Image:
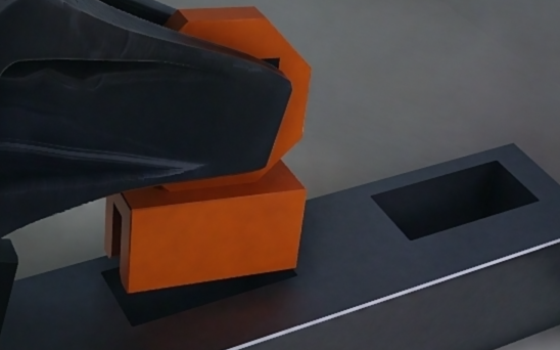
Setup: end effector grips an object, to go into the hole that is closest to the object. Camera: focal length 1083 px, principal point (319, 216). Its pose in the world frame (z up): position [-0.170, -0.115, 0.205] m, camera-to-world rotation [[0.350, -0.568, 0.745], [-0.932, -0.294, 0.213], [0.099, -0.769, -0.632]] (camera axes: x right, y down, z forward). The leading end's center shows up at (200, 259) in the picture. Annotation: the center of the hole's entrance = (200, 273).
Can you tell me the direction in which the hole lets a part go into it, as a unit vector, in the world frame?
[0.00, 0.00, -1.00]
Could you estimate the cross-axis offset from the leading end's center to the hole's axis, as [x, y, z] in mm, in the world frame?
[0.0, 0.0, 0.0]
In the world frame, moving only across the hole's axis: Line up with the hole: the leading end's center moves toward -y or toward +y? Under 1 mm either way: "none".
none
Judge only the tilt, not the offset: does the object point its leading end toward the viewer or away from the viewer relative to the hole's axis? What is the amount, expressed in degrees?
toward, 9 deg
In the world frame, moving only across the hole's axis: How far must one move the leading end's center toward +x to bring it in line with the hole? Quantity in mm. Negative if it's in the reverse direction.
0
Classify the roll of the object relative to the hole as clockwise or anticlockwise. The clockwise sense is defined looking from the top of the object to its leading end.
clockwise
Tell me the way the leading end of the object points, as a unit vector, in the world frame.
[-0.15, -0.02, -0.99]
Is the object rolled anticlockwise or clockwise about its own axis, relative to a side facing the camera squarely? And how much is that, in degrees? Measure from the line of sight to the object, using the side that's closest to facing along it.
anticlockwise, 23 deg
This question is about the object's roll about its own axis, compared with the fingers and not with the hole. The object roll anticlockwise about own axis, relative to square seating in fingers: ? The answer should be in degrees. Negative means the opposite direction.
0
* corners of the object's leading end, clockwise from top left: (103, 249), (266, 228), (296, 268), (126, 294)
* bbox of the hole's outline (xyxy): [100, 226, 298, 327]
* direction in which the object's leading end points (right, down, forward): [-0.13, 0.85, 0.51]
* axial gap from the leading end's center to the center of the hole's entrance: 5 mm
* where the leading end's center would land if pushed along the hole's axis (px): (200, 274)
